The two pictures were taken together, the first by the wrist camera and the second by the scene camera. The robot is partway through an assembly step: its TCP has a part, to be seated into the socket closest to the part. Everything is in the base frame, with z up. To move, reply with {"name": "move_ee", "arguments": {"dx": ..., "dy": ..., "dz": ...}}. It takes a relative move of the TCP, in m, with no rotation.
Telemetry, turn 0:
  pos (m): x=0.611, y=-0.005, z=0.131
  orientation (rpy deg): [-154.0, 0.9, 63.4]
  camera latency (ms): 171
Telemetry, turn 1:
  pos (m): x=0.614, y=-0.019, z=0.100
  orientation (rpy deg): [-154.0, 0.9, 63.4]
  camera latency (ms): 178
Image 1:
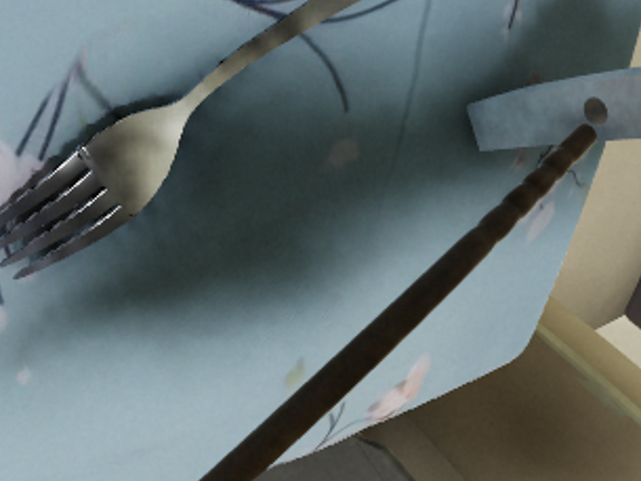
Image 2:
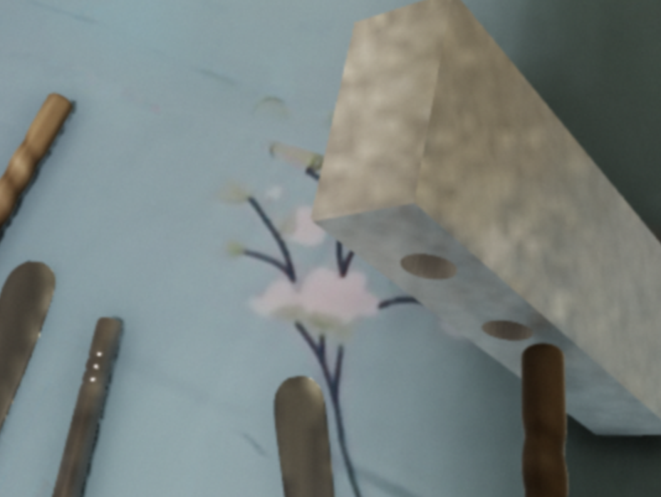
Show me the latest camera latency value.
178 ms

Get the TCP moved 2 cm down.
{"name": "move_ee", "arguments": {"dx": 0.000, "dy": 0.000, "dz": -0.020}}
